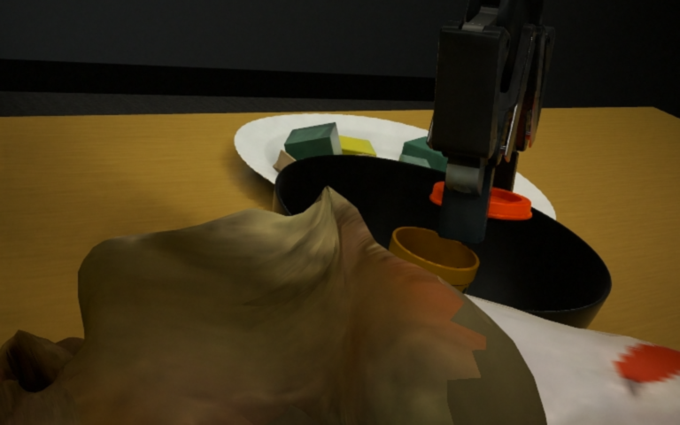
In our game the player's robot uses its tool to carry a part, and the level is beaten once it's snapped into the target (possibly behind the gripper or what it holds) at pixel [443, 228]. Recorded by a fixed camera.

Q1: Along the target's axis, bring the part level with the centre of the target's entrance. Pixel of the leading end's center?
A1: (473, 229)

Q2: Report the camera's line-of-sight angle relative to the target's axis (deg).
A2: 70°

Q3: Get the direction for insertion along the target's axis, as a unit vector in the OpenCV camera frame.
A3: [-0.25, 0.90, 0.35]

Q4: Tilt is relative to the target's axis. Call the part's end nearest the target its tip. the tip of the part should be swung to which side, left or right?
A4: left

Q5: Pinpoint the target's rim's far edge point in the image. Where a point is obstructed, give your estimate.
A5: (460, 180)

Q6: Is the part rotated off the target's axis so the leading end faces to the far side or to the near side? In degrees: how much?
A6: Near side, 9°

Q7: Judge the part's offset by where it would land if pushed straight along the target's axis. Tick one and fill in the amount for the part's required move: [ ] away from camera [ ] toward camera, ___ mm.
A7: Toward camera, 11.3 mm

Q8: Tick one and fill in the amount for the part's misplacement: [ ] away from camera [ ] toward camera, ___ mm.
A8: Away from camera, 11.3 mm

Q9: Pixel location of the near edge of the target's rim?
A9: (420, 291)

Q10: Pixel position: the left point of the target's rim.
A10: (280, 177)

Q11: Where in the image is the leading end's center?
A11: (480, 208)
